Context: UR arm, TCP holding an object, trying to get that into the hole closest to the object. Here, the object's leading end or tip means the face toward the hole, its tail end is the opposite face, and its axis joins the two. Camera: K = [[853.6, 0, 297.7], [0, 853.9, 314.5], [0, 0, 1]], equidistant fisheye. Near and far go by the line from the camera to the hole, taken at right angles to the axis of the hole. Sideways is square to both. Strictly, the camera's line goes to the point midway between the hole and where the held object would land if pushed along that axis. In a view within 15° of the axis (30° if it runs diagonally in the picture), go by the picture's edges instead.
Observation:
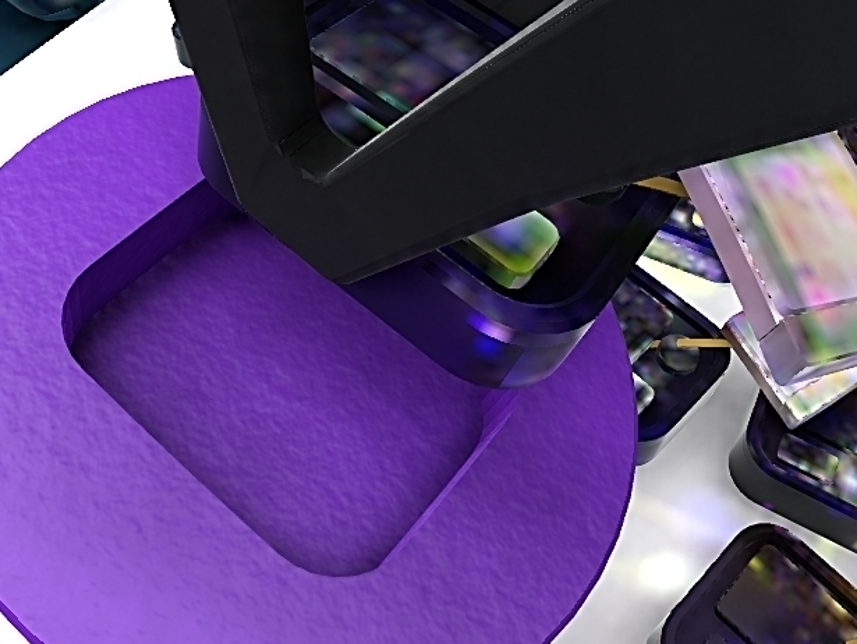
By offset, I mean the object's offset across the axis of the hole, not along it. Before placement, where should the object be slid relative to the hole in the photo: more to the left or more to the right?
It should be slid more to the left.

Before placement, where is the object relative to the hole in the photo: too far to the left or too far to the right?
It's too far to the right.

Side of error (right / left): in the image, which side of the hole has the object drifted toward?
Right

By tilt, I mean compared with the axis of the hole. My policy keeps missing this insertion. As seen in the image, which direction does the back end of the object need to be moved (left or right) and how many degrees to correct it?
Right, 3 degrees

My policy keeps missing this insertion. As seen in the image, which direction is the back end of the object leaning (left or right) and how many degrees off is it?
Left, 3 degrees

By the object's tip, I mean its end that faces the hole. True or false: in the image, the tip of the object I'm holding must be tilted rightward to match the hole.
False

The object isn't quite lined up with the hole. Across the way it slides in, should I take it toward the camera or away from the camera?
toward

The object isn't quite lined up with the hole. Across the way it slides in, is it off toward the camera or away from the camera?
away

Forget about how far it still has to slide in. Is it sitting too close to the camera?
No

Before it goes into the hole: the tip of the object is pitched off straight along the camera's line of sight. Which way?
Toward the lens
